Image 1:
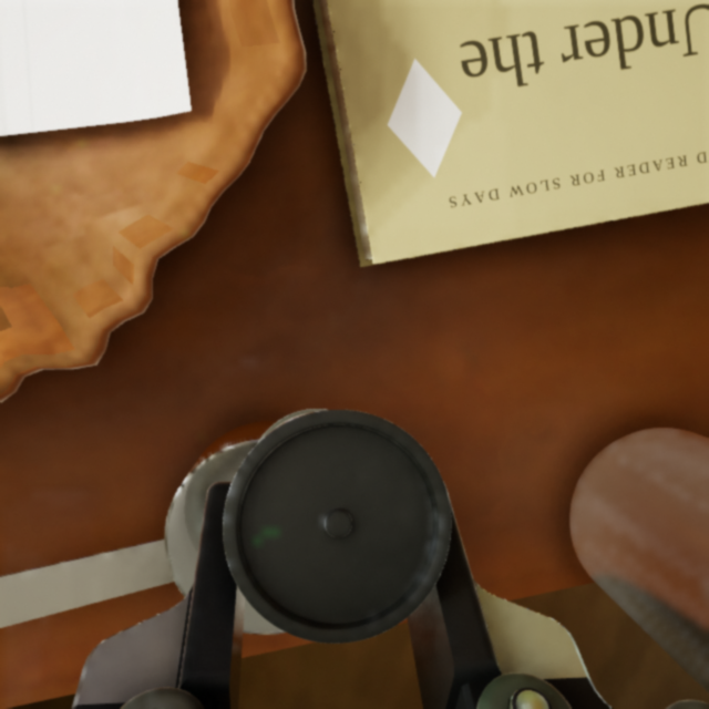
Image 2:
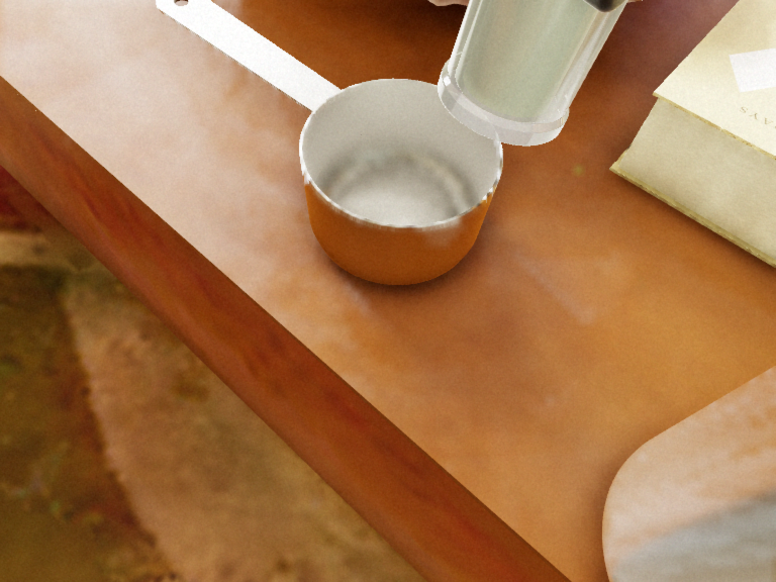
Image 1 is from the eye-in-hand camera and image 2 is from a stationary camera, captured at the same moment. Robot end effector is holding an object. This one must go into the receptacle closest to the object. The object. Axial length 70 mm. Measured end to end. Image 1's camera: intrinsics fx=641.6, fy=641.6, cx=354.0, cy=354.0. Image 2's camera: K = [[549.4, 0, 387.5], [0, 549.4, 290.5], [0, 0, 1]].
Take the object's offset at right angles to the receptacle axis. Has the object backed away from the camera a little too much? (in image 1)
No
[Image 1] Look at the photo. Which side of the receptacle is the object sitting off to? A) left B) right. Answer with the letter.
B
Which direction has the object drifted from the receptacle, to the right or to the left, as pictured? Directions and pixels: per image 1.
It has drifted to the right.
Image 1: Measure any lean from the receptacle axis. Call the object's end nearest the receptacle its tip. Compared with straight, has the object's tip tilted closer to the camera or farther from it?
Farther from the camera.
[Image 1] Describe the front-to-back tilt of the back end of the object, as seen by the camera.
Leaning toward the camera
